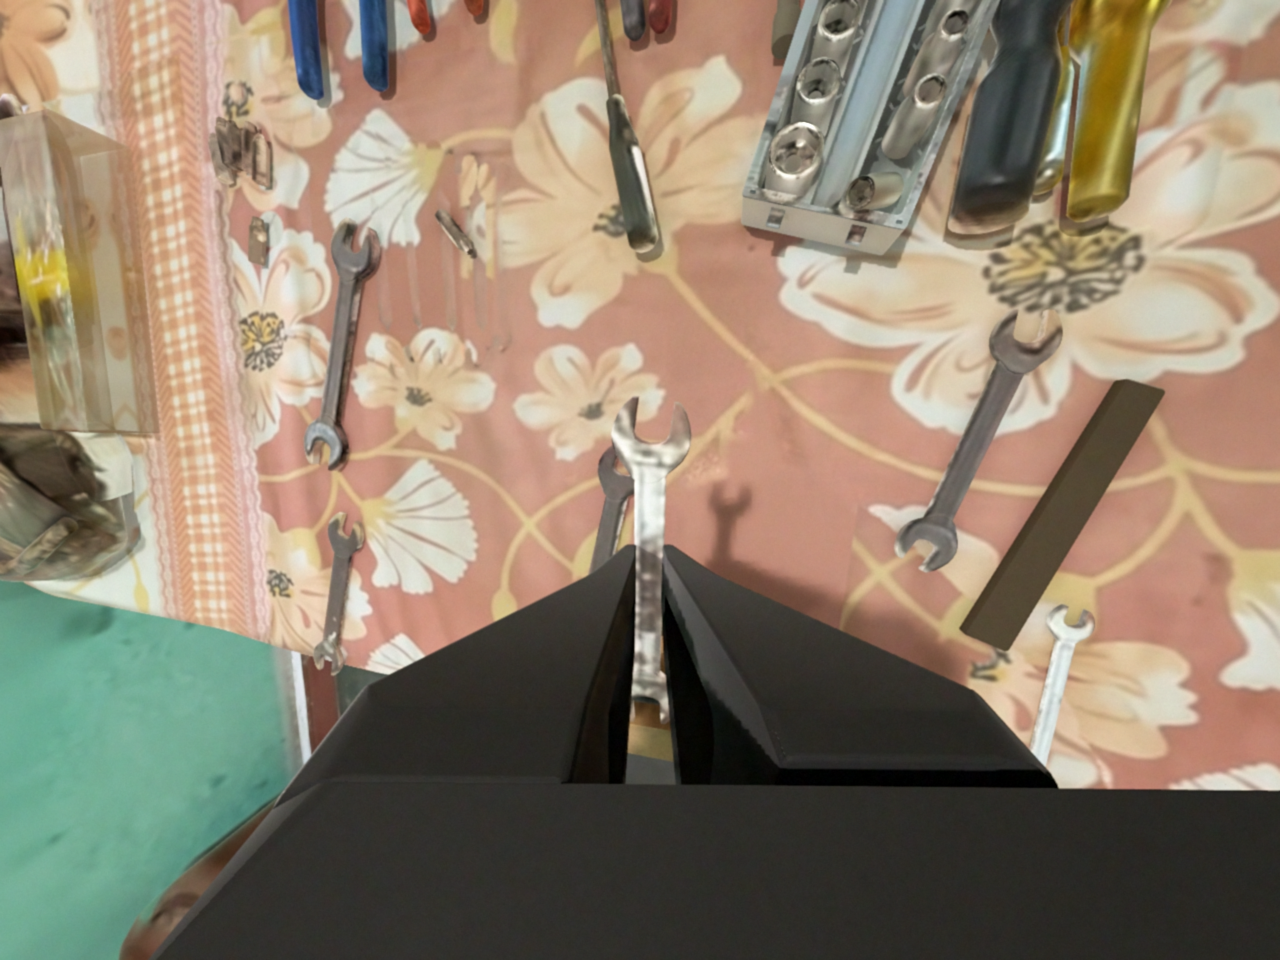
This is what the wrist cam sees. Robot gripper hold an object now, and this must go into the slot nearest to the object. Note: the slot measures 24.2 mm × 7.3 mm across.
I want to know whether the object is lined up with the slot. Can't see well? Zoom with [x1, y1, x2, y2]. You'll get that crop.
[460, 530, 780, 850]
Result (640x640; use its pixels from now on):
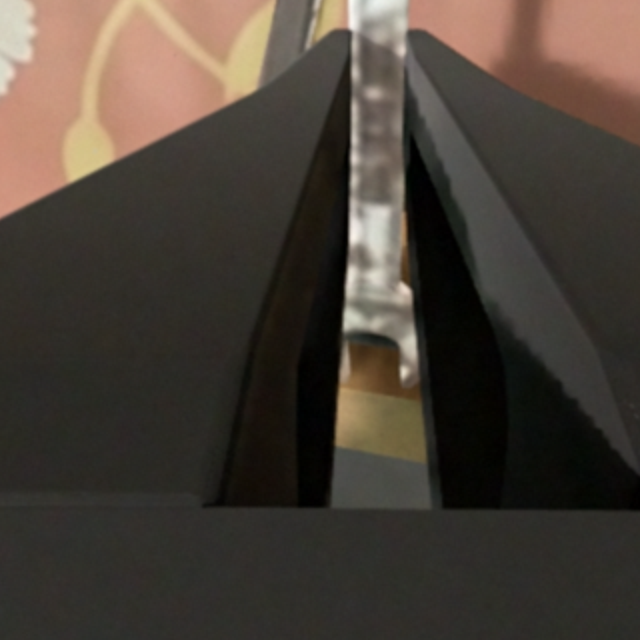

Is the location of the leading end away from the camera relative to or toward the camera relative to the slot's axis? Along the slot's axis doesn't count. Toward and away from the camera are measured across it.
Toward

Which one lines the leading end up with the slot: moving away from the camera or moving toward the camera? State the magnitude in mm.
Away, 11.6 mm

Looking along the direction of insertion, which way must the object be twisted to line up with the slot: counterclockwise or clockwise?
clockwise

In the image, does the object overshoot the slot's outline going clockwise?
No.

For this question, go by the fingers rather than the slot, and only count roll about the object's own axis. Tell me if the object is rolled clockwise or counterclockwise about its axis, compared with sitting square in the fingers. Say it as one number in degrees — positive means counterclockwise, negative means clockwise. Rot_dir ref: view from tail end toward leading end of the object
-6

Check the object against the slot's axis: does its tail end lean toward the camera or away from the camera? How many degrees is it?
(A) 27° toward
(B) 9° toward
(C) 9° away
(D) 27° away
C

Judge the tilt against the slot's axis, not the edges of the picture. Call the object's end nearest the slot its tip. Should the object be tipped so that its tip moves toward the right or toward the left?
Its tip should move toward the right.

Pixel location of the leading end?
[372, 379]

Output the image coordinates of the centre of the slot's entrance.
[370, 321]

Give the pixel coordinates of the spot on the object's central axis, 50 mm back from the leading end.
[380, 114]

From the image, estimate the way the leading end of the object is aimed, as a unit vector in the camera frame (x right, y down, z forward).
[-0.02, 0.94, 0.34]

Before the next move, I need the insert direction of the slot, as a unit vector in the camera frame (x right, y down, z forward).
[0.10, 0.86, 0.50]

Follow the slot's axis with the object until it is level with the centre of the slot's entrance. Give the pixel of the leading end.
[374, 391]

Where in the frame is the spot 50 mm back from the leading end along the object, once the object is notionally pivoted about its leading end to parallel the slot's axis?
[338, 162]
